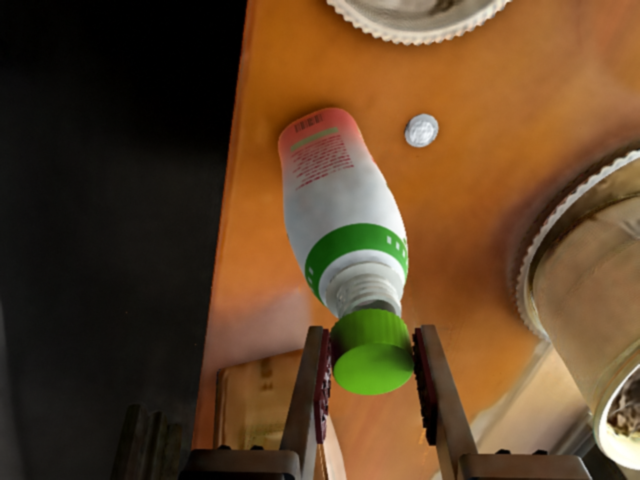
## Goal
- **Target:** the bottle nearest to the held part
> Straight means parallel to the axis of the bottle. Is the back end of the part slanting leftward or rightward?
It slants leftward.
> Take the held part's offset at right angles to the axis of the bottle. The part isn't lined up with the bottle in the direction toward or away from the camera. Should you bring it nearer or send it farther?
Nearer
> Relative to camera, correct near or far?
Near
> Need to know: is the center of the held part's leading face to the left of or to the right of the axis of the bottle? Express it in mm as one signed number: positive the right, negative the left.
-3.3
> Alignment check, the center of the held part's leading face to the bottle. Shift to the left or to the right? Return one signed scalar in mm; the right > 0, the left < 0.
3.3
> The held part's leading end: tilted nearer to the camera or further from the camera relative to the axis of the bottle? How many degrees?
Nearer, 1°
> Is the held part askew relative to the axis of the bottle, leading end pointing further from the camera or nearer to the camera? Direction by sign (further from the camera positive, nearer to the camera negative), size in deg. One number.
-1
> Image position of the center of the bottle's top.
(371, 318)
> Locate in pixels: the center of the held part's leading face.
(368, 337)
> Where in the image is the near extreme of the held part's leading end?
(360, 309)
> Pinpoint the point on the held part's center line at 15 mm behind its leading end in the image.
(373, 368)
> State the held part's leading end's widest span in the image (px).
80 px
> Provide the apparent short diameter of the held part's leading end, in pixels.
54 px
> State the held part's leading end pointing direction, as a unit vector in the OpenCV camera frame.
[-0.04, -0.58, 0.81]
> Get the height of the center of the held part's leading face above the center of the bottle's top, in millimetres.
8.2 mm
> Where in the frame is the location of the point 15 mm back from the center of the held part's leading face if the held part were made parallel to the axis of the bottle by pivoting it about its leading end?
(376, 367)
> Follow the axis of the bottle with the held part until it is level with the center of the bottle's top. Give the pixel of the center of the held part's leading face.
(364, 322)
